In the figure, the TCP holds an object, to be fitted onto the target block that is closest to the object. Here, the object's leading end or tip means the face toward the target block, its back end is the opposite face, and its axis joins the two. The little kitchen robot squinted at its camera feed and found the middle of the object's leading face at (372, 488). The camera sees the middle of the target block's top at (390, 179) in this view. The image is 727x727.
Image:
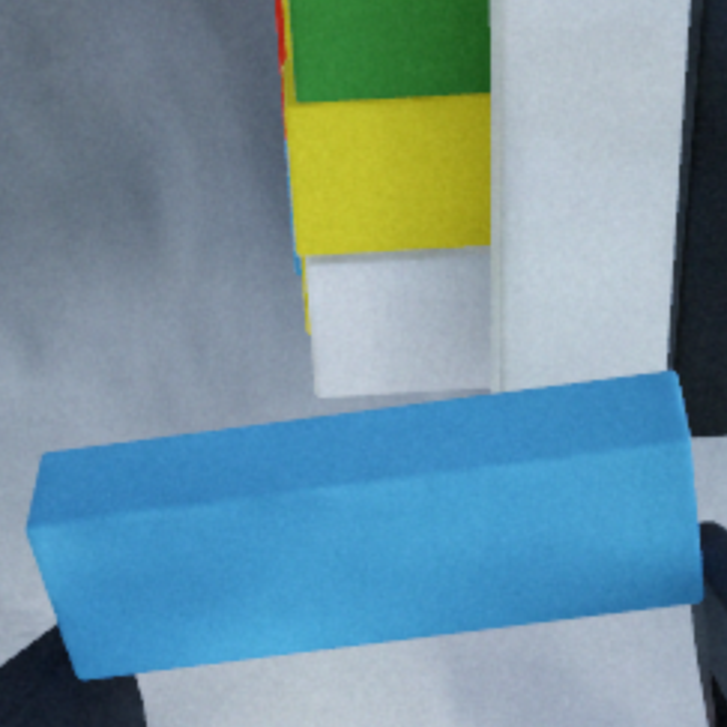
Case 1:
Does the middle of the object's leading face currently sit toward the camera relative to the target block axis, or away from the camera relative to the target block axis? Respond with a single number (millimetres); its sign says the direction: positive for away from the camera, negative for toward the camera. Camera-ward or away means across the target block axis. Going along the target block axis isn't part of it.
6.0
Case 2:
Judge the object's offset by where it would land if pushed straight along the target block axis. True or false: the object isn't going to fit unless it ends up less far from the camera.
True
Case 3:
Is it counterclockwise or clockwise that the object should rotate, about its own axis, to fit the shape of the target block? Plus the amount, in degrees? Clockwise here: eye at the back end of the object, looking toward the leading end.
clockwise, 6 degrees
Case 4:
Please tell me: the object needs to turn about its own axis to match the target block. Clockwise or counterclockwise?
clockwise
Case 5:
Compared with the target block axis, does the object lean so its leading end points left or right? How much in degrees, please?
right, 3 degrees
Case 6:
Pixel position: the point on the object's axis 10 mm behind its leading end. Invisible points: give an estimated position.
(371, 566)
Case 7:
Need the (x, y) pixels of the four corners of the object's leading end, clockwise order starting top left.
(39, 449), (676, 365), (690, 526), (91, 602)
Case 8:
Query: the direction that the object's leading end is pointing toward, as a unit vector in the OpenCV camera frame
[-0.04, -0.62, 0.78]
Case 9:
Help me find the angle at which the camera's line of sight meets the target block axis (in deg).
30 degrees
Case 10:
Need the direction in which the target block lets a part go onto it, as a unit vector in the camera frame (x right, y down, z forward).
[-0.10, -0.63, 0.77]
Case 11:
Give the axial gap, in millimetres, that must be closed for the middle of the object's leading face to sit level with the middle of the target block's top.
39.1 mm
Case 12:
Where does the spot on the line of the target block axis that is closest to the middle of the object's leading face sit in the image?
(420, 423)
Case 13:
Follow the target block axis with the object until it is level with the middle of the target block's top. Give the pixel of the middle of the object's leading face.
(350, 239)
